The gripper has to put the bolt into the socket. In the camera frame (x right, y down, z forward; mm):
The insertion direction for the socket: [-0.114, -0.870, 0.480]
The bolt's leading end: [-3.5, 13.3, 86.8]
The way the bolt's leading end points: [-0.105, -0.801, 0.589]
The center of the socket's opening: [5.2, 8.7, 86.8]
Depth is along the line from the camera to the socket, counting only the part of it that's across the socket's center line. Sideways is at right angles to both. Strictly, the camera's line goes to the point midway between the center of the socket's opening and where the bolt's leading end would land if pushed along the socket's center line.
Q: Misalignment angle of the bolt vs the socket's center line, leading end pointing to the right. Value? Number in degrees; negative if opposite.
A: 0
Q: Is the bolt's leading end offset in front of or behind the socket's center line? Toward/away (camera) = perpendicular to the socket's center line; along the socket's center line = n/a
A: Behind
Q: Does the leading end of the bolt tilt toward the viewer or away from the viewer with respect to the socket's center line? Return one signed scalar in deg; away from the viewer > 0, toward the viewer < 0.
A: 7
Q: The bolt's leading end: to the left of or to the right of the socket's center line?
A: Left
